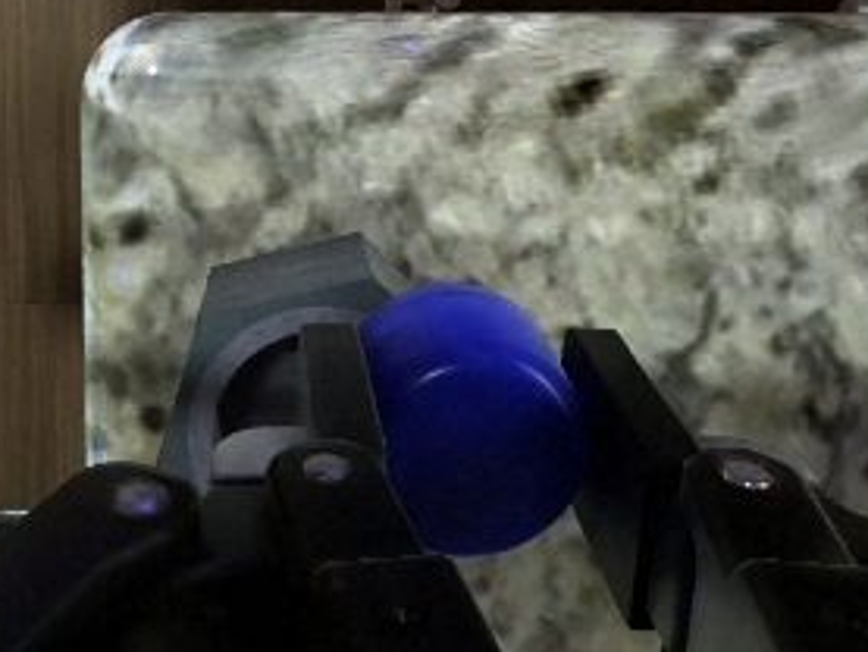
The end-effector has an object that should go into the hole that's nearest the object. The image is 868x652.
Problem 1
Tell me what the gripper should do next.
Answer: Swing the object's back end 7° to the near side, pivoting on its leading end. Move the object 19 mm left and 5 mm to the far side. Then guide it straight in.
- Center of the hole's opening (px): (322, 437)
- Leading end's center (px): (445, 383)
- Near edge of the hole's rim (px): (297, 333)
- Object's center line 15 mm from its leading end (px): (464, 434)
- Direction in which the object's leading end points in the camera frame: [-0.02, -0.26, 0.97]
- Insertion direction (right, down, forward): [0.02, -0.15, 0.99]
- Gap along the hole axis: 4 mm
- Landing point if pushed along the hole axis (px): (442, 375)
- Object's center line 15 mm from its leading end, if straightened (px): (461, 422)
